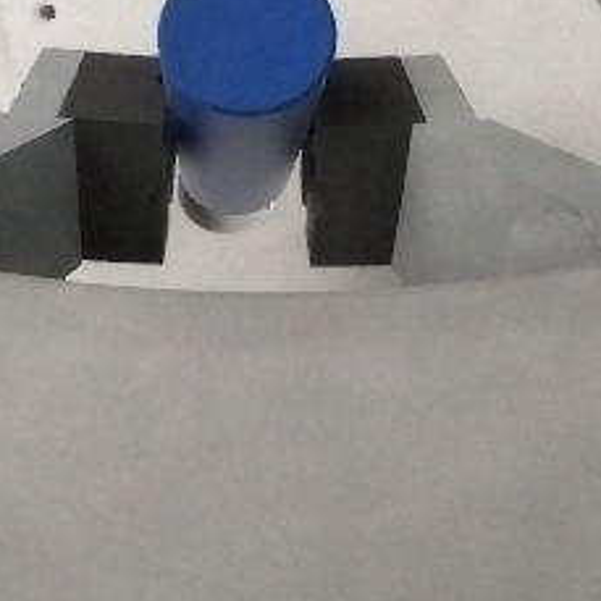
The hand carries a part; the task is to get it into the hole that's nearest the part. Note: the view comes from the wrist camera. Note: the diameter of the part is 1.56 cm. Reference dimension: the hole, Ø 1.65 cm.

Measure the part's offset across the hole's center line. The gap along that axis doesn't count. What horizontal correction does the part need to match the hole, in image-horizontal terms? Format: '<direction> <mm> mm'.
left 3.7 mm

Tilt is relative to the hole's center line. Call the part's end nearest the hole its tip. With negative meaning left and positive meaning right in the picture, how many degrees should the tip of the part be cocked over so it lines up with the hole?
6.0°

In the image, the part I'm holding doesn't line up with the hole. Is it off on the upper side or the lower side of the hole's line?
lower

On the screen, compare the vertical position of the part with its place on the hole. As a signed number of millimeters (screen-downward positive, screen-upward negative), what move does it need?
-2.5 mm
